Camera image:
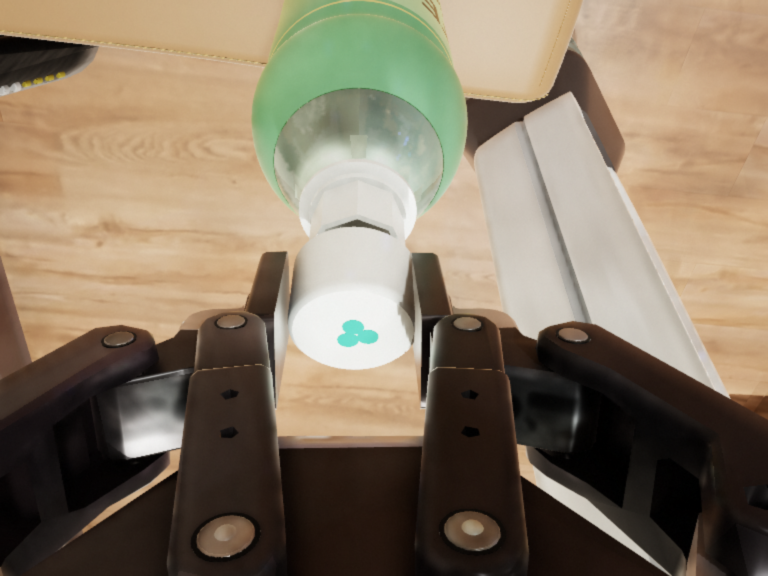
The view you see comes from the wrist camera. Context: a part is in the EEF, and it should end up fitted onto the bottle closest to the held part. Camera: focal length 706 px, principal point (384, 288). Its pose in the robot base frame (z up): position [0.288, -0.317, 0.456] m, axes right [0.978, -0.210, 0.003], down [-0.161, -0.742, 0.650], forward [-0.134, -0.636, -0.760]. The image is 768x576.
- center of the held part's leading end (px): (355, 273)
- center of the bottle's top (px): (357, 255)
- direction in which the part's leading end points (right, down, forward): [0.00, -0.72, 0.69]
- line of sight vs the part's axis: 45°
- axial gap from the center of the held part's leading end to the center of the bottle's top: 7 mm
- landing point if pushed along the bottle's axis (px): (355, 255)
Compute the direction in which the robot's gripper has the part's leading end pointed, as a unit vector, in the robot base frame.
[0.02, 0.10, -1.00]
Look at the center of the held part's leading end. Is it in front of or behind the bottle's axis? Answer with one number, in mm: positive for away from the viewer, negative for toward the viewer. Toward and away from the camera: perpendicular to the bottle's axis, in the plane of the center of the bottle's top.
0
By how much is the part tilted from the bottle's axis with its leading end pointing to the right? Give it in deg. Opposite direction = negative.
0
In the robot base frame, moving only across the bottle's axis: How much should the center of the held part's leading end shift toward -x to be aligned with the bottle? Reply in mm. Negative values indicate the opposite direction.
0
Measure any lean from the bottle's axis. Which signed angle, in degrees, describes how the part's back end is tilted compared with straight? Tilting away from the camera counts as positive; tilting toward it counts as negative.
+6°
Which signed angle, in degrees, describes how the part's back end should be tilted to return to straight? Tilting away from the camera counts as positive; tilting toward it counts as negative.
-6°
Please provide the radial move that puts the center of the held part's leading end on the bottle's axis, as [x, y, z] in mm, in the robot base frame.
[0.3, -0.1, 0.0]
